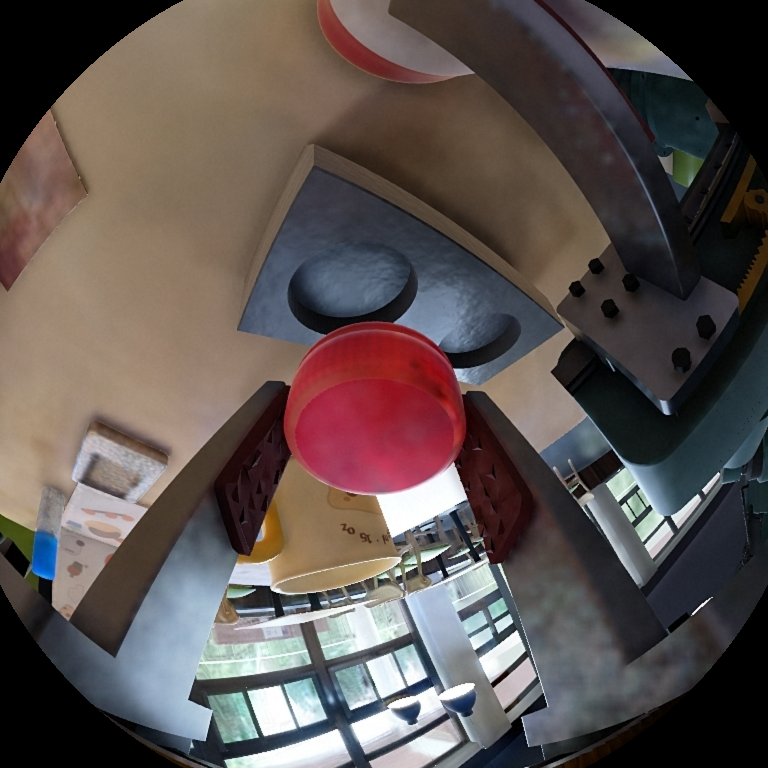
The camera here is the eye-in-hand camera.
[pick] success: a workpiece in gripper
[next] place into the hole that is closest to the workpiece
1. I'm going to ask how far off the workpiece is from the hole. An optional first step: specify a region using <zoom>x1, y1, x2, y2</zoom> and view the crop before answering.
<zoom>140, 140, 500, 500</zoom>
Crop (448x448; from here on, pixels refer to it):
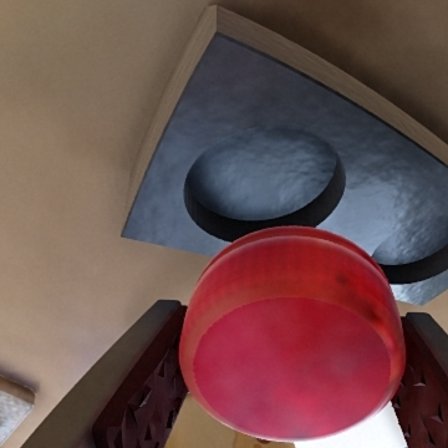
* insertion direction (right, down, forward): [-0.18, -0.86, 0.47]
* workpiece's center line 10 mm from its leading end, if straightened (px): (302, 365)

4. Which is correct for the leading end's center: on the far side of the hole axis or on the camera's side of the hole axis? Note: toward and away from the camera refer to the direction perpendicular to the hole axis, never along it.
camera's side

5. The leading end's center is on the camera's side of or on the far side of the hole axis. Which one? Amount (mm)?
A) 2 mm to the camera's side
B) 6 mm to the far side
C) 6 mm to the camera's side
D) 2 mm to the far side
A

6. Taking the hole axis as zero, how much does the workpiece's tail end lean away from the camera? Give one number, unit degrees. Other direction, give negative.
-28

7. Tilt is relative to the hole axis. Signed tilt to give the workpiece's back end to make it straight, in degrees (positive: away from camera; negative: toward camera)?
+28°
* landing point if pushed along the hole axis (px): (268, 187)
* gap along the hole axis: 39 mm
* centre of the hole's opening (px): (266, 193)
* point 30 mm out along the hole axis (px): (283, 288)
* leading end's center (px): (293, 319)

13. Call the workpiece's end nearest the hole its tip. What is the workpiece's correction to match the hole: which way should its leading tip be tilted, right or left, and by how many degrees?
Left, 7 degrees
